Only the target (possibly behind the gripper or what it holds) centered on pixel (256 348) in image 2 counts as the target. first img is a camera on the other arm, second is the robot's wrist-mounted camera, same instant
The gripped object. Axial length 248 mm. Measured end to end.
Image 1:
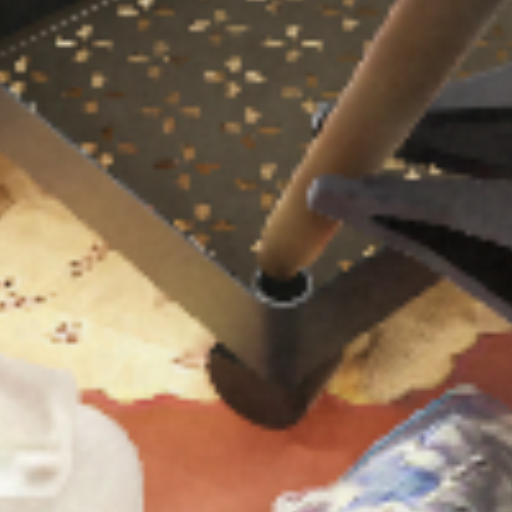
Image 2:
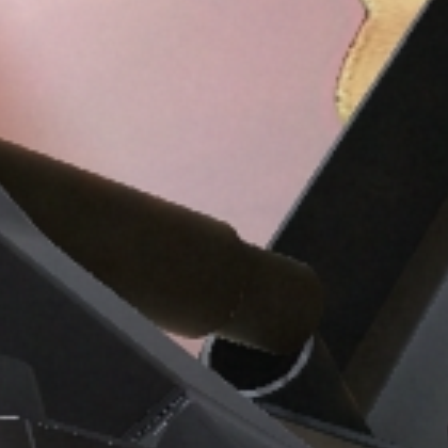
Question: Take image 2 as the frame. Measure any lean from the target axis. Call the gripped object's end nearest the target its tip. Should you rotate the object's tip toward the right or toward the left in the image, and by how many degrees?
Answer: Toward the left, 27.9°
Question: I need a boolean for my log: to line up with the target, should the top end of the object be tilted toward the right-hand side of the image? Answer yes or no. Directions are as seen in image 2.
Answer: yes
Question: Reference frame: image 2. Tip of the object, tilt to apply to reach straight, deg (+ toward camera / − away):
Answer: 8.0°
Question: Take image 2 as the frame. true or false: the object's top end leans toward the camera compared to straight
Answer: true
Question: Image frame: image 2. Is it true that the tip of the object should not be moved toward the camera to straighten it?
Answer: No
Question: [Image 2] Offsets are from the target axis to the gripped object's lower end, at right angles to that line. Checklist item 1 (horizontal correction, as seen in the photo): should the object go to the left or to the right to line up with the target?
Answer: Left
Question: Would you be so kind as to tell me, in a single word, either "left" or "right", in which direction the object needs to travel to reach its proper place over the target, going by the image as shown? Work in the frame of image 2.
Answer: left
